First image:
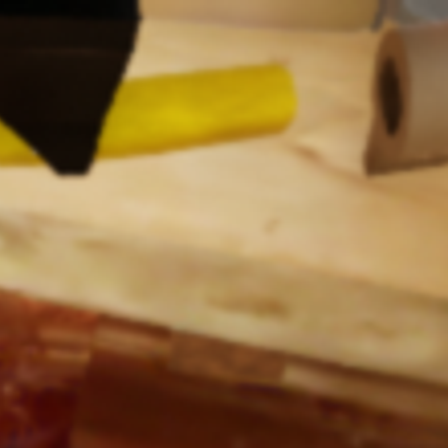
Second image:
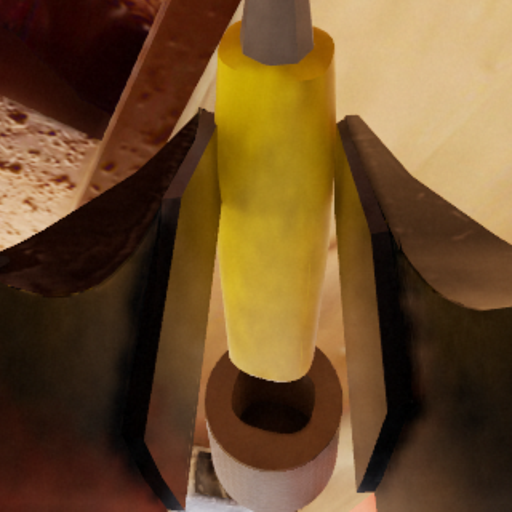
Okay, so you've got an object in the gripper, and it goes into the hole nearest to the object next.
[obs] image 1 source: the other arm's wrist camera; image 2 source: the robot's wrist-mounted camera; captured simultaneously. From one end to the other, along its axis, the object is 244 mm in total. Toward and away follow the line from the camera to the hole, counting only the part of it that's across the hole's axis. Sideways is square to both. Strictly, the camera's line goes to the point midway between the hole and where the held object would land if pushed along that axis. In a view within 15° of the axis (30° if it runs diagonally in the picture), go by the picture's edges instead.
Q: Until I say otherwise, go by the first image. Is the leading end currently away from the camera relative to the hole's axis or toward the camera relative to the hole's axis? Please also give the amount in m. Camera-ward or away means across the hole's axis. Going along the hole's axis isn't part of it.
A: Toward, 0.004 m
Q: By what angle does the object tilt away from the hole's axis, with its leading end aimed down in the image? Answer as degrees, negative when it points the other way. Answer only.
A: 1
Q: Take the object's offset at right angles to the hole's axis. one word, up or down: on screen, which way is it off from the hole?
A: up
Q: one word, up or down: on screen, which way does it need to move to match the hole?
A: down
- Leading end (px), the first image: [293, 97]
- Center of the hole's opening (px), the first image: [390, 96]
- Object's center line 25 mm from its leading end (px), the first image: [226, 106]
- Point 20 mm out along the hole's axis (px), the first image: [338, 104]
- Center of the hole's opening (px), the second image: [273, 396]
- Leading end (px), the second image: [271, 356]
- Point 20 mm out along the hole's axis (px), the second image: [272, 365]
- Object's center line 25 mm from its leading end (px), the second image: [272, 308]
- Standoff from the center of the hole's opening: 0.038 m
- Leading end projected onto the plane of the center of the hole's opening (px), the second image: [273, 416]
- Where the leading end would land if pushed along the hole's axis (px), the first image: [394, 82]
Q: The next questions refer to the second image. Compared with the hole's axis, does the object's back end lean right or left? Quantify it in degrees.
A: Right, 1°
